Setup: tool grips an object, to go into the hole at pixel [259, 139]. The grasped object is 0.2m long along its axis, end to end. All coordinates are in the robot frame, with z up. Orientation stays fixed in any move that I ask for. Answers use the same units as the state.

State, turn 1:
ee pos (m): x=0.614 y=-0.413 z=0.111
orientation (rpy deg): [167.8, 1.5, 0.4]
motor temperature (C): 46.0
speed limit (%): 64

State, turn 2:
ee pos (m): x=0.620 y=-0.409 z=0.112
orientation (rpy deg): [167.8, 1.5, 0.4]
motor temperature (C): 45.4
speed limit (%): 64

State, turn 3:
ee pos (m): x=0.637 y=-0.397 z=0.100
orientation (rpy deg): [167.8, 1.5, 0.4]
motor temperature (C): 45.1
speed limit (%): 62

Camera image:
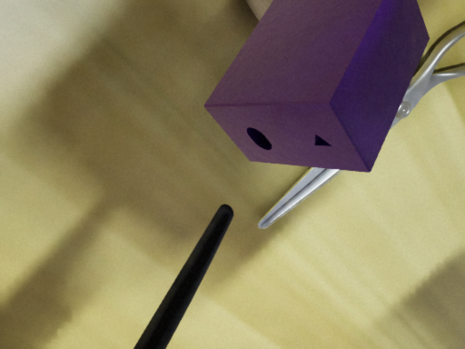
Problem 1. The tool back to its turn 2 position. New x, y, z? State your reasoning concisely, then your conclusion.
Now at x=0.637 y=-0.397 z=0.100
Move by x=-0.017 y=-0.012 z=0.012
x: 0.637 - 0.017 = 0.620
y: -0.397 - 0.012 = -0.409
z: 0.100 + 0.012 = 0.112
Answer: x=0.620 y=-0.409 z=0.112
